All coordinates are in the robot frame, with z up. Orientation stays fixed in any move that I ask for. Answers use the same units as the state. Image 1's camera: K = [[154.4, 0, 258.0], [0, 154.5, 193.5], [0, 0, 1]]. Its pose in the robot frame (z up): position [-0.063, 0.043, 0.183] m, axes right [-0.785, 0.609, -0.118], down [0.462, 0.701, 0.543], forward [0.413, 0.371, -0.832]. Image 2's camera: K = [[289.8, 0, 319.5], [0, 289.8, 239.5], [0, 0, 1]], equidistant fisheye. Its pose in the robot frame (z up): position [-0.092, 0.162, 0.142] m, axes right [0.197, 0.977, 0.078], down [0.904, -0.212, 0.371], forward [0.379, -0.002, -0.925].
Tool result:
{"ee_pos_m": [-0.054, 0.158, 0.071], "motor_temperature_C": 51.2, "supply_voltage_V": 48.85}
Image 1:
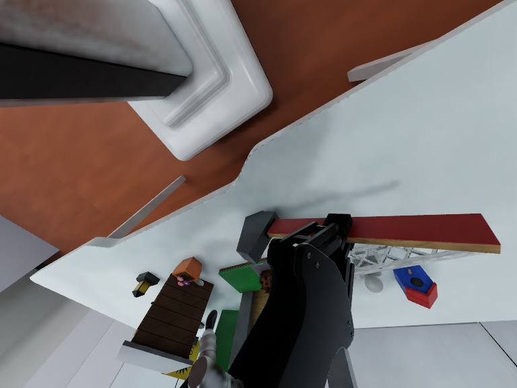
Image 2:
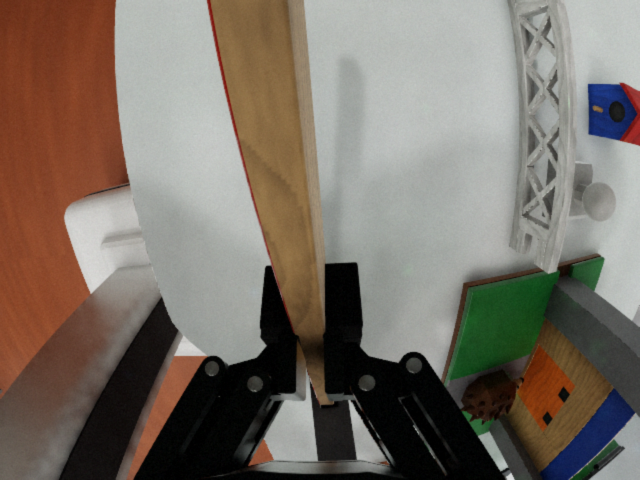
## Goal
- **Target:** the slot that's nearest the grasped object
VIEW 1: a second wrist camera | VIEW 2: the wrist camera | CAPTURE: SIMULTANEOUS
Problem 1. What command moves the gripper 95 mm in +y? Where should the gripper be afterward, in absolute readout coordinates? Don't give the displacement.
[-0.054, 0.253, 0.071]
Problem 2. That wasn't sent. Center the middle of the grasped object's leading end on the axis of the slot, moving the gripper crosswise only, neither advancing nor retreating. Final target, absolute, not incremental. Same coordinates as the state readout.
[-0.054, 0.158, 0.071]
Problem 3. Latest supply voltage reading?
48.85 V
